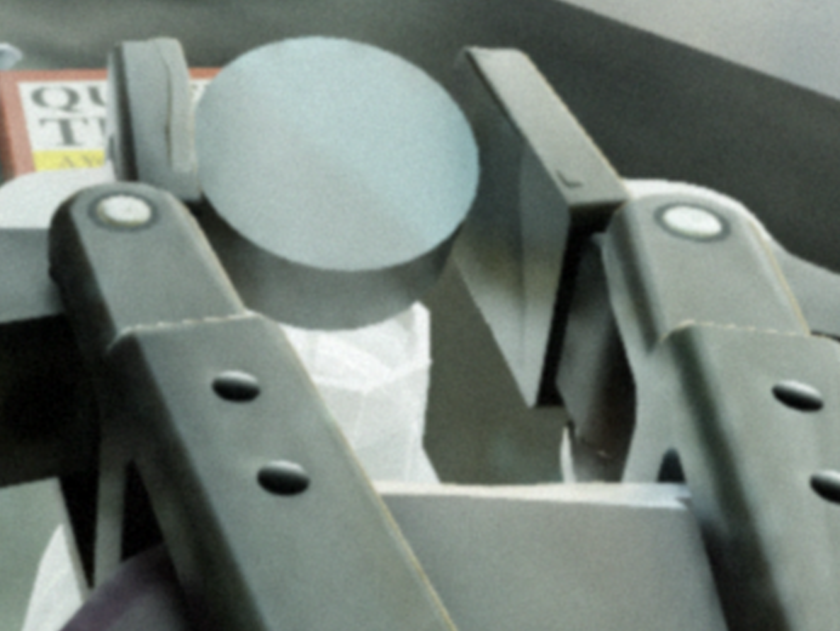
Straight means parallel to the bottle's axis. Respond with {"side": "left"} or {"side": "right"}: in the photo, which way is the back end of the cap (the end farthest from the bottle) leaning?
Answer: {"side": "right"}
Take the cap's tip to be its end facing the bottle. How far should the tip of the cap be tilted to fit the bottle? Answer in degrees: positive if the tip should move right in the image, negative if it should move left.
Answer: +3°
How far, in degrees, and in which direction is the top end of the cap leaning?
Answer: 3° to the right
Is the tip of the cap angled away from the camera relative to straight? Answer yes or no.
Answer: yes
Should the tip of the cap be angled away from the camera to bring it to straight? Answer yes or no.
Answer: no
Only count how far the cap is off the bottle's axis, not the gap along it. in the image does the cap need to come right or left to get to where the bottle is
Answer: right
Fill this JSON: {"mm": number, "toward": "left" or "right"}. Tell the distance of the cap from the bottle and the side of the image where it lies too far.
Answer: {"mm": 3.5, "toward": "left"}
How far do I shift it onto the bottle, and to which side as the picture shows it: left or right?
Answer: 3.5 mm to the right
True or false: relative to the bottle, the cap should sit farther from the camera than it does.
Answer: False
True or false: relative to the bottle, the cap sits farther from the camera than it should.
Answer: True
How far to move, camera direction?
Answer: 2.4 mm toward the camera.
